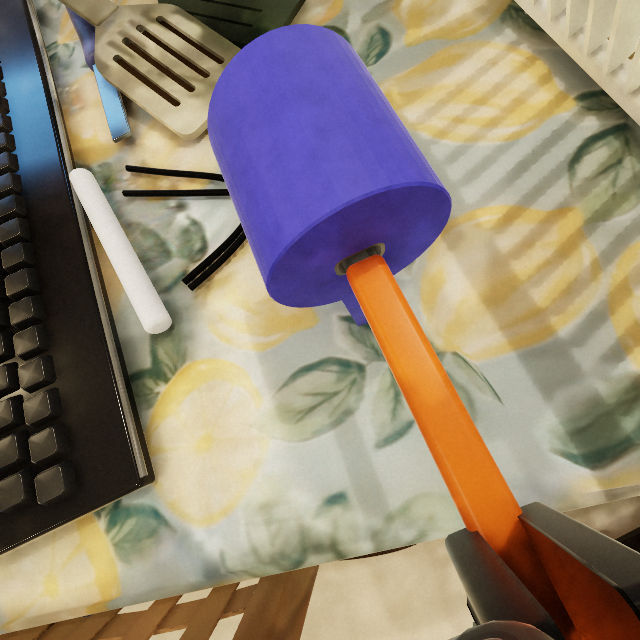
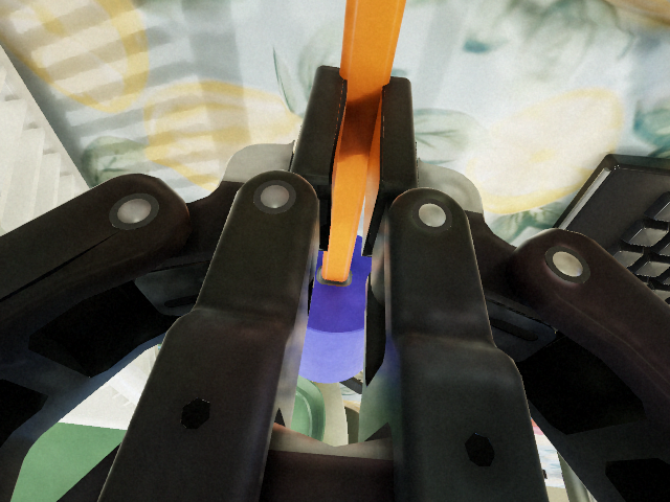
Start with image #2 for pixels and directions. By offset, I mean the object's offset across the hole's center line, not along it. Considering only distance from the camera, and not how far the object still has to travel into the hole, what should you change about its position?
Move it farther from the camera
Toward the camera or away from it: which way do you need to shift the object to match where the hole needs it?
Away
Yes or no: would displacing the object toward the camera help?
No
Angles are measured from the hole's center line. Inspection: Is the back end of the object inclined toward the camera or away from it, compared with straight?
The back end is inclined 5° toward the camera.
